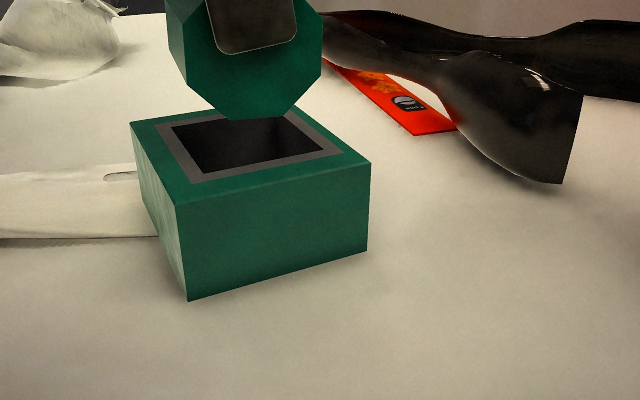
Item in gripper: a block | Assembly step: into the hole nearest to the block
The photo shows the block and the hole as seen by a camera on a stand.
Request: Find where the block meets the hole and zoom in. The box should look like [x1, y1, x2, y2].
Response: [80, 0, 380, 300]
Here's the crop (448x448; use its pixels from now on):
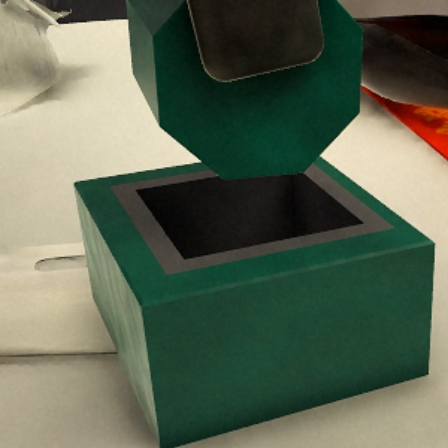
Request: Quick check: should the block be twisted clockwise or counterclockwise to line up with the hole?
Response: counterclockwise
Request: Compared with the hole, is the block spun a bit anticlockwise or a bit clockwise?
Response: clockwise
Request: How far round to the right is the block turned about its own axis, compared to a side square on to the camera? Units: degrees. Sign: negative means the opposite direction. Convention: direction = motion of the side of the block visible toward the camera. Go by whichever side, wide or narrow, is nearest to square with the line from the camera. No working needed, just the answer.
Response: 13
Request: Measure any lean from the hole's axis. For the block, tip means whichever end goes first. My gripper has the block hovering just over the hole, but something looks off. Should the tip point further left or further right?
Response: Further right.
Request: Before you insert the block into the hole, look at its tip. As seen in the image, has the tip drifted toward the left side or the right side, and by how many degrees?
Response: The left side, 2 degrees
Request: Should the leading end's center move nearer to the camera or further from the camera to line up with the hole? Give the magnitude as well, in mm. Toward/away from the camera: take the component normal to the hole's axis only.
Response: Further, 0.5 mm
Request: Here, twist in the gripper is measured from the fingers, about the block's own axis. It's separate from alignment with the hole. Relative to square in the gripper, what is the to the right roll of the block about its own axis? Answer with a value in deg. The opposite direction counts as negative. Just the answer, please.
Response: 5
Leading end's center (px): (241, 144)
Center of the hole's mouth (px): (244, 206)
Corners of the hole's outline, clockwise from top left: (135, 189), (292, 164), (364, 223), (184, 259)
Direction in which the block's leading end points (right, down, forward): [-0.04, 0.87, 0.49]
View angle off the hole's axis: 67°
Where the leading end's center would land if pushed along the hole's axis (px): (245, 206)
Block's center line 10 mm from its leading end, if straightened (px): (238, 98)
